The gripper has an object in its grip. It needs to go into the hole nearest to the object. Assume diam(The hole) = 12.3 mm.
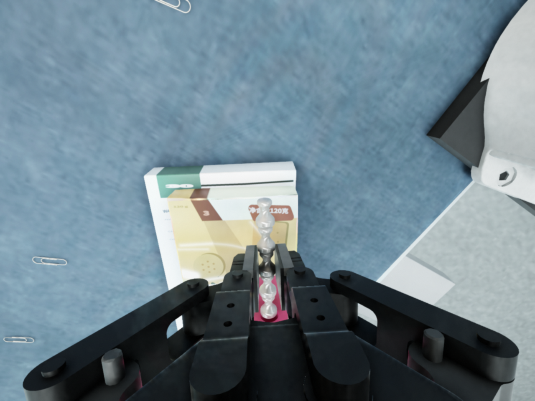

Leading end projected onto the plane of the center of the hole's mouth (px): (268, 314)
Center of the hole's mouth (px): (269, 314)

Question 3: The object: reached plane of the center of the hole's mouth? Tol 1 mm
Yes
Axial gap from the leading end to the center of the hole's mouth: 0.8 mm
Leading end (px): (268, 313)
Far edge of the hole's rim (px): (269, 307)
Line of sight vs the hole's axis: 42 degrees
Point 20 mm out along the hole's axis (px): (268, 290)
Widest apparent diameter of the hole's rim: 19 px
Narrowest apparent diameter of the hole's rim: 15 px
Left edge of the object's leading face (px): (260, 313)

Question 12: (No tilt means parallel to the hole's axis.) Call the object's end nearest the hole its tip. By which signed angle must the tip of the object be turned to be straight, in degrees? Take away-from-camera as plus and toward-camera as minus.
+4°
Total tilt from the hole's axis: 4 degrees
